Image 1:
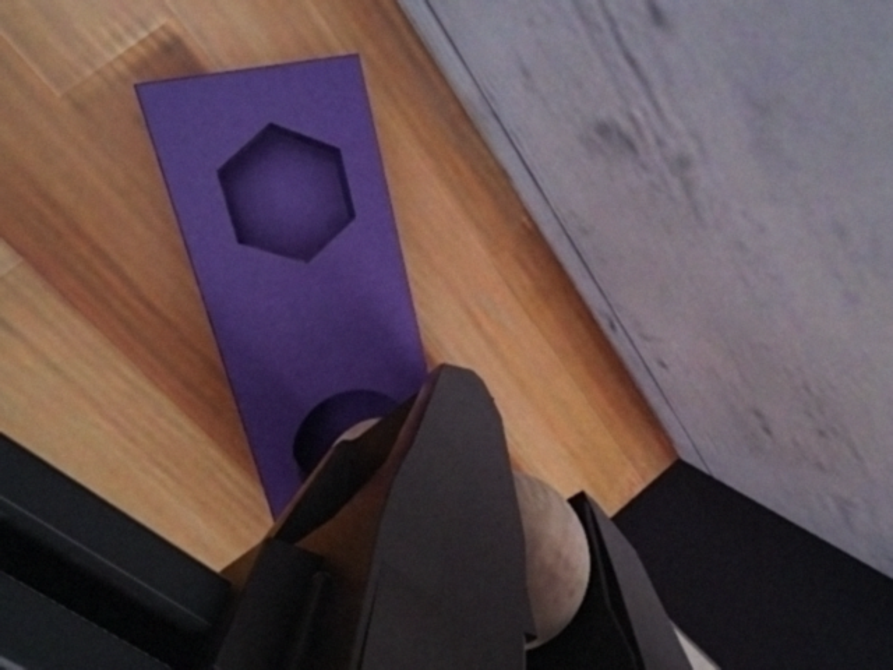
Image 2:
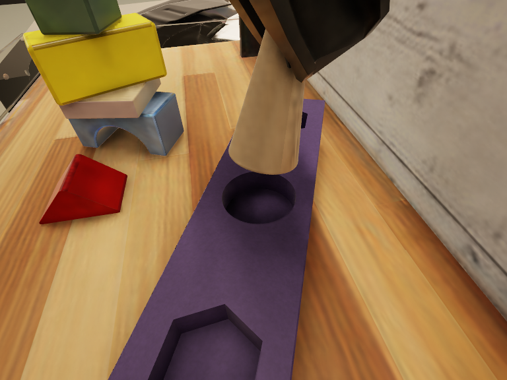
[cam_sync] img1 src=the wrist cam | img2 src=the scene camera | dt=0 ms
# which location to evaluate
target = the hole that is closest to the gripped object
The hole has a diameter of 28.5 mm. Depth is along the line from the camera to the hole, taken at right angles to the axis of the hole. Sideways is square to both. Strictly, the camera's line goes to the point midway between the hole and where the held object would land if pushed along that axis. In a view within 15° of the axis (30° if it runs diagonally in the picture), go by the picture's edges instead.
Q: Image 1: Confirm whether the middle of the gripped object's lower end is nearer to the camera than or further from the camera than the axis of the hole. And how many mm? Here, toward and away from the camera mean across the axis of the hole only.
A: 0.5 mm nearer

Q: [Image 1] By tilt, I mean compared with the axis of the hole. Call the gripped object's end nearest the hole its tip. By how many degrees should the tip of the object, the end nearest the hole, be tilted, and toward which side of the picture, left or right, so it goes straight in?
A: 10° to the right

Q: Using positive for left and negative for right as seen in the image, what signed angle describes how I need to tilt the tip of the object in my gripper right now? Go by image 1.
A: -10°

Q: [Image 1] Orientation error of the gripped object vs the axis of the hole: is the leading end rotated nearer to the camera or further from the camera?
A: further

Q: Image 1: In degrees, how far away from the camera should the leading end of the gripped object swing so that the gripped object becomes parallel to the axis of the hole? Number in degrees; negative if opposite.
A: -10

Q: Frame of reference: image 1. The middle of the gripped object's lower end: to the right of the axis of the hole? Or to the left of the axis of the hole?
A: right

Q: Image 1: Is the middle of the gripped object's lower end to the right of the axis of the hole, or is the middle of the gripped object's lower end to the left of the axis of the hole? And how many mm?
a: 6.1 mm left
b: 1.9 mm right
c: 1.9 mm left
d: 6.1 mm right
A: b

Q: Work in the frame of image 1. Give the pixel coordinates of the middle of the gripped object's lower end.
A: (379, 476)

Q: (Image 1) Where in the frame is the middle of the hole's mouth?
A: (356, 448)

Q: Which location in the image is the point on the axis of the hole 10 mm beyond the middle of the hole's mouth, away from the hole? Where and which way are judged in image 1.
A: (364, 466)

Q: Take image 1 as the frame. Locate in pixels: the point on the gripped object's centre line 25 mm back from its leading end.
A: (425, 506)

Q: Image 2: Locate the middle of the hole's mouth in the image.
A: (258, 195)

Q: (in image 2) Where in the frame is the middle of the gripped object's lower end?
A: (263, 156)

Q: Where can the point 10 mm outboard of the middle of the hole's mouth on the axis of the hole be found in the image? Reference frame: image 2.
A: (258, 175)

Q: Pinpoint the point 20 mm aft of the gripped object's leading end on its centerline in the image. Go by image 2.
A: (274, 98)

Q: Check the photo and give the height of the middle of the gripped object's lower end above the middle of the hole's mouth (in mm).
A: 18.1

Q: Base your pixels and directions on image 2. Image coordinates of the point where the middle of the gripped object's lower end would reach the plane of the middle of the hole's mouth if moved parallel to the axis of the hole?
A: (263, 194)

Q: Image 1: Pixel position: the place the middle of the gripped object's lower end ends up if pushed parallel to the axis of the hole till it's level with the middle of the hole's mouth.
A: (363, 443)
